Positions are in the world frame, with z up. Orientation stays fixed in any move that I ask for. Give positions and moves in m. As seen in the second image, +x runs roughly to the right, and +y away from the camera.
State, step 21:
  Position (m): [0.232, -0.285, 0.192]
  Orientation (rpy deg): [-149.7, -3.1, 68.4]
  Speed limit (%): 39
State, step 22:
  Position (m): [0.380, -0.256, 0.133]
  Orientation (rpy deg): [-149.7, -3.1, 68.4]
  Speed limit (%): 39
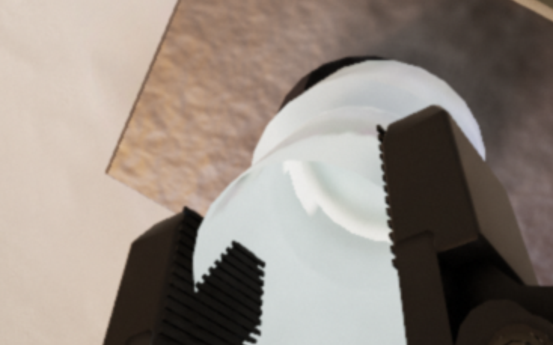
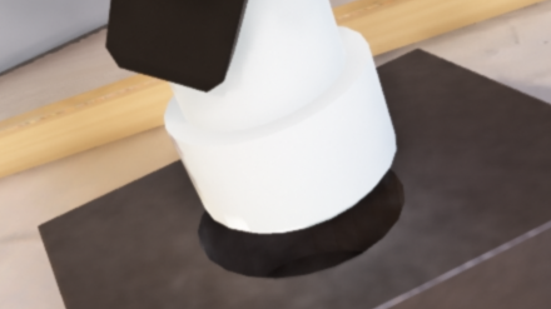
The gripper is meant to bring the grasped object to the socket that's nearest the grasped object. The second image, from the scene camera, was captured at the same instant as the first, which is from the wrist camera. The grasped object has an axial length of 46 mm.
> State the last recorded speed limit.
39%
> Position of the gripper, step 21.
[0.232, -0.285, 0.192]
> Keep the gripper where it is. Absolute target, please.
[0.380, -0.256, 0.133]
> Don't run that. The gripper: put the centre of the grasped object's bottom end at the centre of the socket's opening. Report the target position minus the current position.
[-0.002, -0.004, -0.005]
